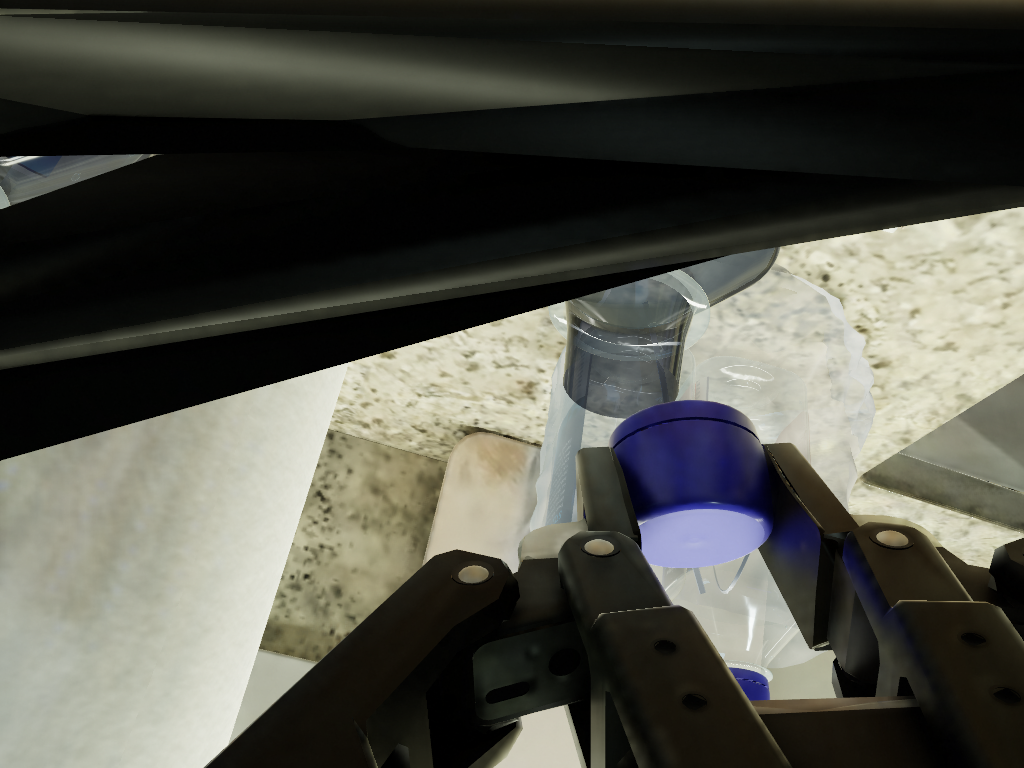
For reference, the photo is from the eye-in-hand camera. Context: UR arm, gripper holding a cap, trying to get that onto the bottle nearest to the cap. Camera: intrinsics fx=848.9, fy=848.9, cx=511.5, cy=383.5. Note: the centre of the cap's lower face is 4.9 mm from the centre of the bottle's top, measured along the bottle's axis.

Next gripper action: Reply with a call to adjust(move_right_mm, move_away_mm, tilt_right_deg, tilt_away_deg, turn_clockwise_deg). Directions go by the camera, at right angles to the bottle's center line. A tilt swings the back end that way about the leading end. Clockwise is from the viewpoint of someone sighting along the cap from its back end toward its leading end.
adjust(-12.5, -9.4, -9, 2, 0)
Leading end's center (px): [680, 439]
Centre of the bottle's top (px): [620, 387]
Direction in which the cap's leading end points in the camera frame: [0.00, -0.81, 0.58]
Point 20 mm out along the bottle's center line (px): [610, 478]
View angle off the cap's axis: 59 degrees
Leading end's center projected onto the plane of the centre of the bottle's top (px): [681, 418]
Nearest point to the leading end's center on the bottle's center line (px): [618, 409]
